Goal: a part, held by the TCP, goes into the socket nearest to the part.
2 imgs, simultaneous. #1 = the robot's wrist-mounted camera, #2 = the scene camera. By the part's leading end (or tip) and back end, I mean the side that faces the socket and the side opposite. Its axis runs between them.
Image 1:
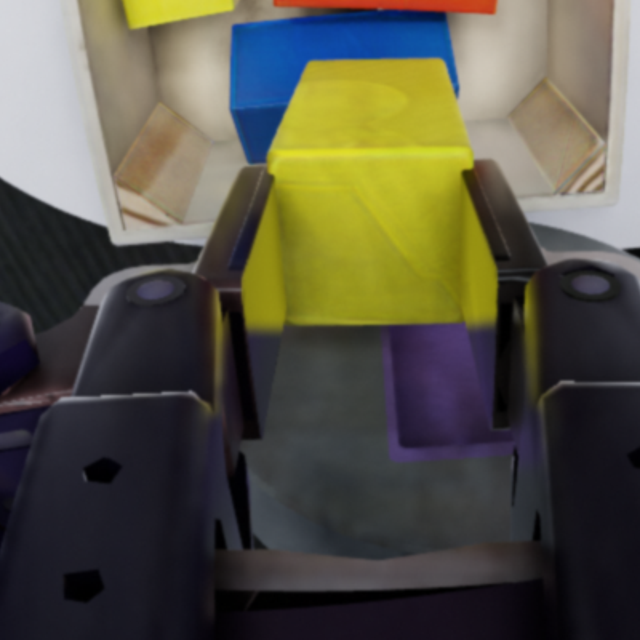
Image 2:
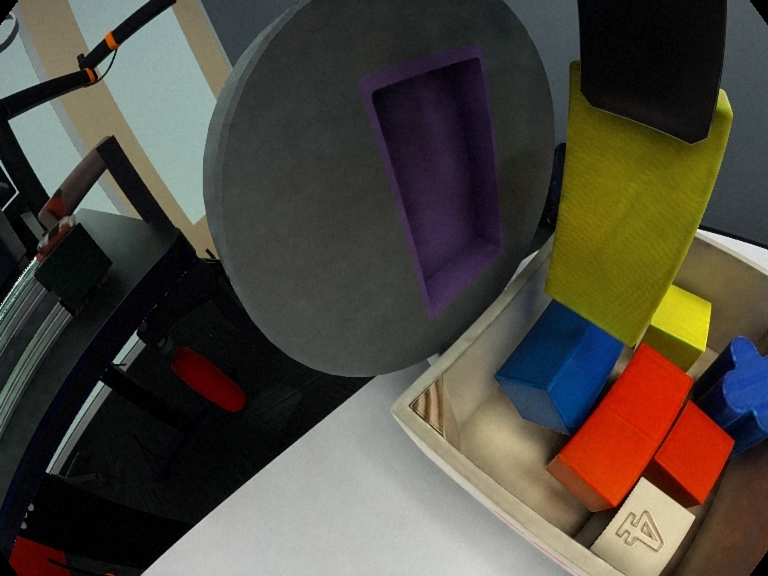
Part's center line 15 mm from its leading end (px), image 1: (375, 169)
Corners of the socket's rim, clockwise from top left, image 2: (369, 91), (479, 56), (500, 250), (431, 311)
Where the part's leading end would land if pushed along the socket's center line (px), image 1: (379, 353)
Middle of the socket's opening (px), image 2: (456, 191)
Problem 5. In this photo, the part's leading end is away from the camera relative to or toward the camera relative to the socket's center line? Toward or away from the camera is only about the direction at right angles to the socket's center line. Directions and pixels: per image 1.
Toward
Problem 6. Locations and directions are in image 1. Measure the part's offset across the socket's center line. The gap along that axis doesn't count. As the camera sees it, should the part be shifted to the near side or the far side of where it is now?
the far side
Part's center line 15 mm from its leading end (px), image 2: (639, 201)
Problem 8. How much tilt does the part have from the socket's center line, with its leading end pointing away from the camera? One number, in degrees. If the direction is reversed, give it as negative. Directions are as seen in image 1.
-3
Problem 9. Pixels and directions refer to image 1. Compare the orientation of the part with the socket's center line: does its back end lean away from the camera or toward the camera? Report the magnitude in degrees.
Away, 3°
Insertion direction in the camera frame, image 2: [-0.59, -0.44, 0.67]
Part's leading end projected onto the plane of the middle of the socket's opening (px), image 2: (498, 152)
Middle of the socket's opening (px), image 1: (469, 338)
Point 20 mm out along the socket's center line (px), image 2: (524, 216)
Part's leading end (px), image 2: (583, 176)
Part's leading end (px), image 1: (376, 244)
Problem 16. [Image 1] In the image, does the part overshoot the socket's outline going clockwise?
Yes.
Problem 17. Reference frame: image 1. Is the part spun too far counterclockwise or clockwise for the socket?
Clockwise
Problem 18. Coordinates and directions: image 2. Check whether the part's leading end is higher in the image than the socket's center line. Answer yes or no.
Yes
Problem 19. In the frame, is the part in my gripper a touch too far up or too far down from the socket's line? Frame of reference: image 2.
up
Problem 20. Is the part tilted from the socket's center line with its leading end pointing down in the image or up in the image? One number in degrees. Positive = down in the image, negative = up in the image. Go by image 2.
-3
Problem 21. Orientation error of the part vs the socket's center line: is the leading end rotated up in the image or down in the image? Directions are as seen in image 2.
Up
